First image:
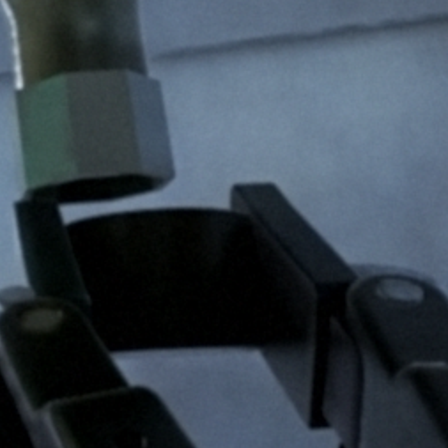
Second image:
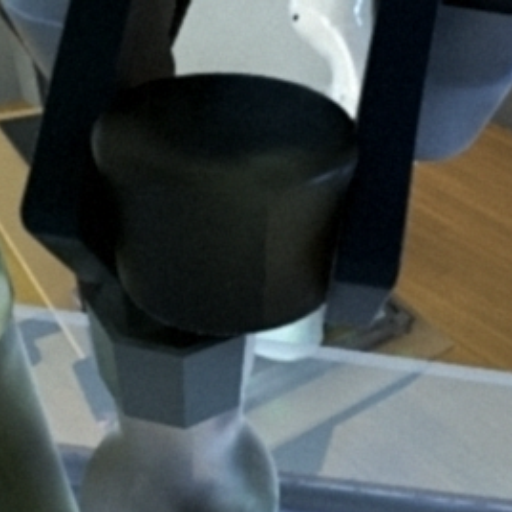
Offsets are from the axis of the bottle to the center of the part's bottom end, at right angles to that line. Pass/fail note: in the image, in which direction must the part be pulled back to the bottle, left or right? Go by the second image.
Left
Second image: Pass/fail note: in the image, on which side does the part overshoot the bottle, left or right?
Right
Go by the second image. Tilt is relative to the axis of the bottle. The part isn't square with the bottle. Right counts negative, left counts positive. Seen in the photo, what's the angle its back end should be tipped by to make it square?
-3°
